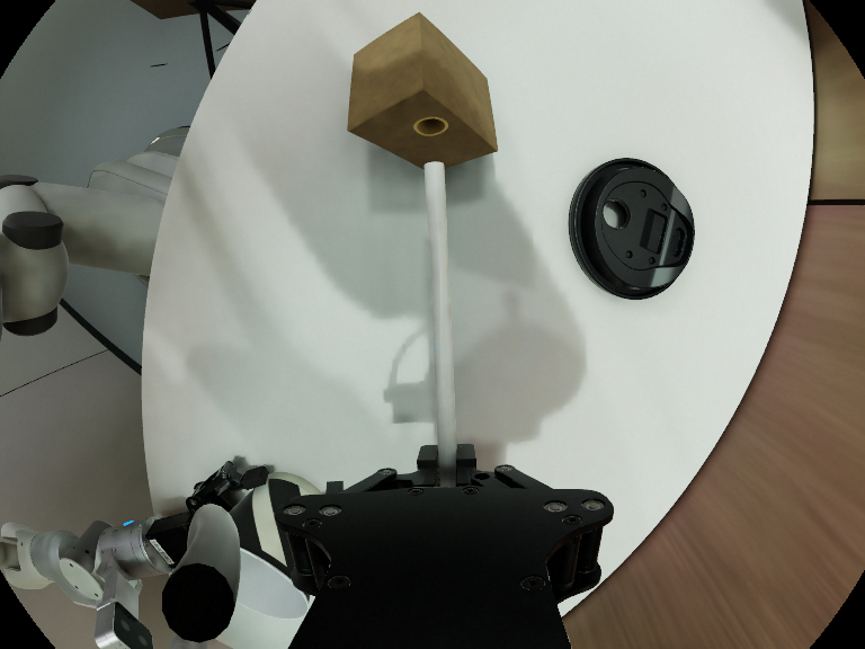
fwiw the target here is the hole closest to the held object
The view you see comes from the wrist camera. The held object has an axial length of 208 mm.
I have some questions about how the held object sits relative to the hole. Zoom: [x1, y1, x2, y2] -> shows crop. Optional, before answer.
[370, 110, 500, 240]
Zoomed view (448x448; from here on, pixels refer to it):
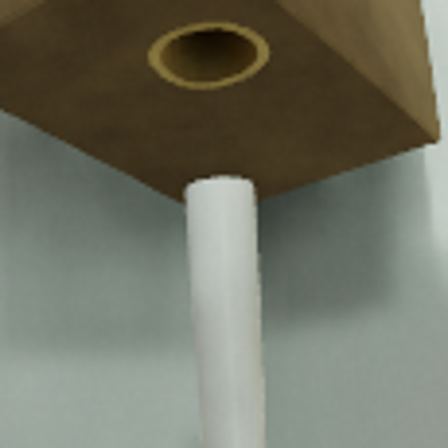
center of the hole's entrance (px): [208, 56]
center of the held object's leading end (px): [219, 188]
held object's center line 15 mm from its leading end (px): [226, 310]
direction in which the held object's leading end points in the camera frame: [-0.05, -0.99, -0.10]
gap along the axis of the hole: 16.7 mm
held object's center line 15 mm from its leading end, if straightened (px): [225, 304]
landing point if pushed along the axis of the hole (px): [213, 72]
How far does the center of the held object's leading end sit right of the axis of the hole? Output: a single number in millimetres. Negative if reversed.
0.4
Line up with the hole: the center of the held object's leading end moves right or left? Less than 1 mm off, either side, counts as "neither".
neither
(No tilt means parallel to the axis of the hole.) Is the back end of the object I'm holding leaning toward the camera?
No.
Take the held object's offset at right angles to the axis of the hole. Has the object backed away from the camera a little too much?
Yes
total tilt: 8 deg
